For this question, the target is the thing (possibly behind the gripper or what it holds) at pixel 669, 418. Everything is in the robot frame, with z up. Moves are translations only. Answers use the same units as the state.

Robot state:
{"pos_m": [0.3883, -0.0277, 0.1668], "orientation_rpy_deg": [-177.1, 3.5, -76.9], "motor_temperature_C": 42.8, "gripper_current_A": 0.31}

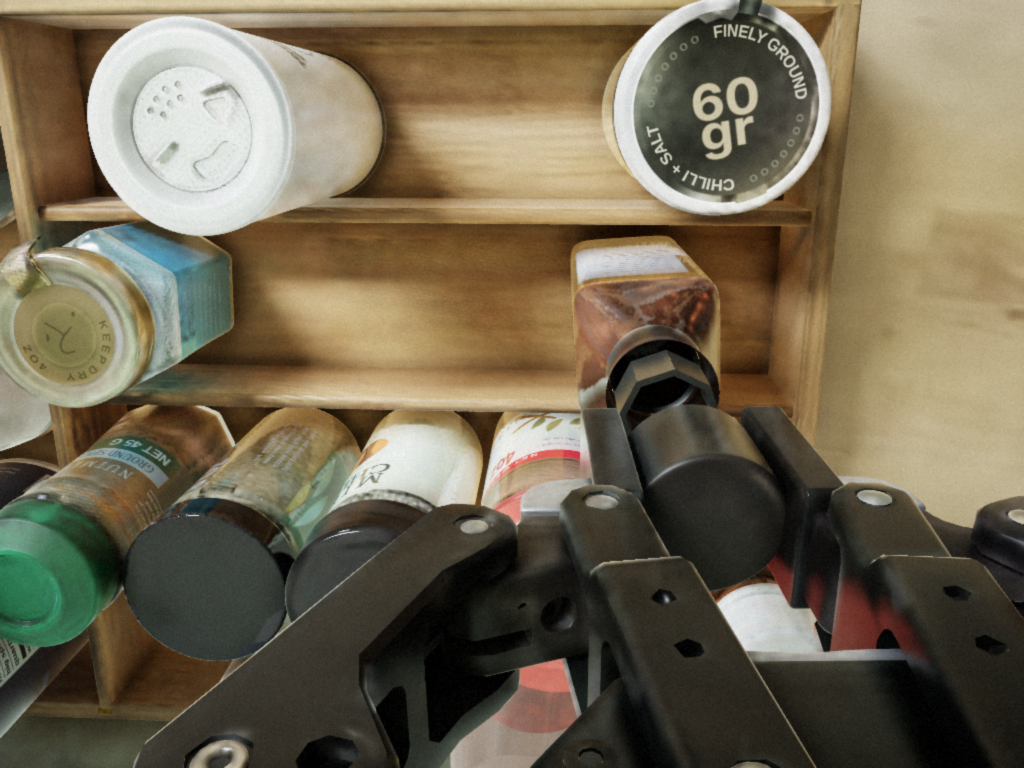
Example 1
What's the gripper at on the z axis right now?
0.1668 m
